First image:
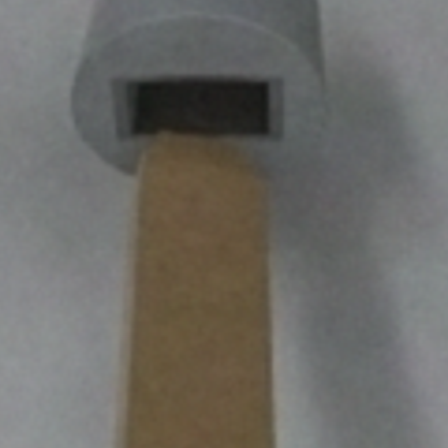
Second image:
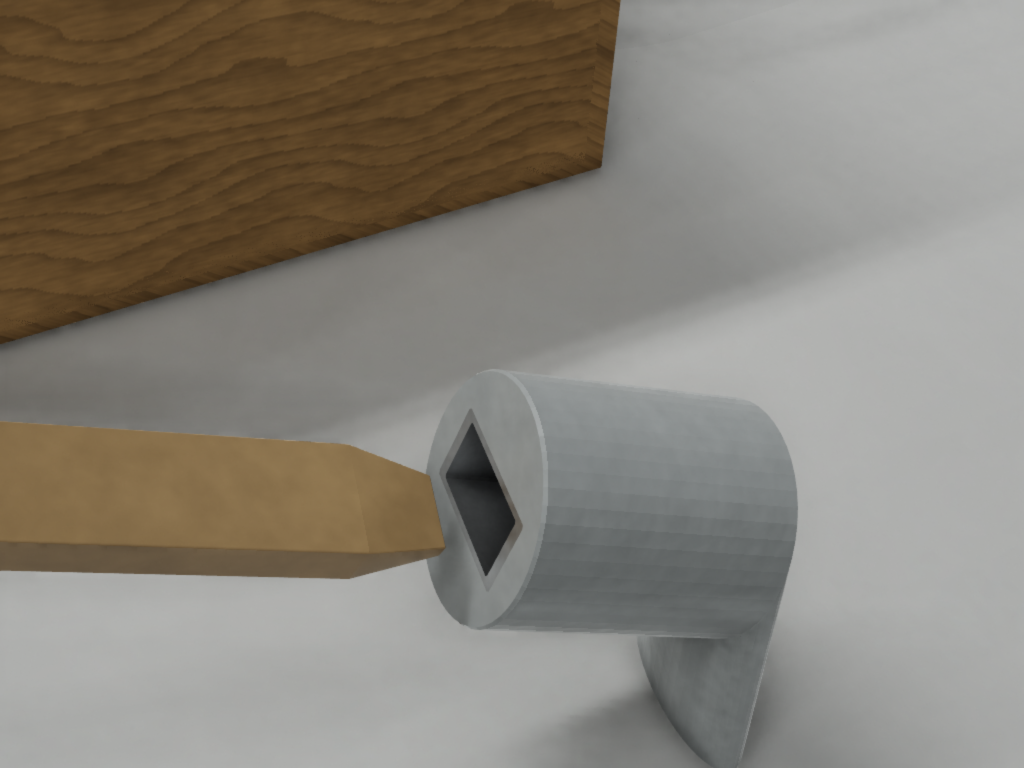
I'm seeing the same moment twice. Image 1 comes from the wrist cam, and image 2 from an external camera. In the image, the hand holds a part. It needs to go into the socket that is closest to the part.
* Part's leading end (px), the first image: (198, 142)
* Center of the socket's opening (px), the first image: (198, 107)
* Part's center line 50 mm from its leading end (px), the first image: (195, 327)
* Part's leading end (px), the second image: (435, 514)
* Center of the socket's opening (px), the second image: (479, 498)
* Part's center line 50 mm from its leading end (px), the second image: (100, 499)
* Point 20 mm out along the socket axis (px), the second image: (354, 488)
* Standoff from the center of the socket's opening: 5.6 mm
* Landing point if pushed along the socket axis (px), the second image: (469, 517)
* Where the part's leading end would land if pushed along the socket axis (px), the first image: (199, 126)

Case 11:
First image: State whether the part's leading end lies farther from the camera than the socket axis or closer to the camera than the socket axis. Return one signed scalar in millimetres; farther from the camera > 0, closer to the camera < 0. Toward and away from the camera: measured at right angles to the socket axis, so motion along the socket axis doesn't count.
+3.9

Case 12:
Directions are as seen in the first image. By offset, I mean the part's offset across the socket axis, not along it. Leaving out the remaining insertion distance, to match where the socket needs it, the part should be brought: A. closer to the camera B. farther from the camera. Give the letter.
A

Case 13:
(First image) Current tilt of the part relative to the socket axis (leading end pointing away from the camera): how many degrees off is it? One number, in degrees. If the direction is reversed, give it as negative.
0

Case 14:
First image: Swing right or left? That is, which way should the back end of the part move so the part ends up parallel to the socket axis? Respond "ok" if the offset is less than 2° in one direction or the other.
ok

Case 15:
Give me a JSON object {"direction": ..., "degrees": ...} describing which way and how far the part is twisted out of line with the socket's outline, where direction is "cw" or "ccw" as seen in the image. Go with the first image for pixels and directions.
{"direction": "cw", "degrees": 16}

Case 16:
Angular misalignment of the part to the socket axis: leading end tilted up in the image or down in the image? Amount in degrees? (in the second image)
Up, 1°
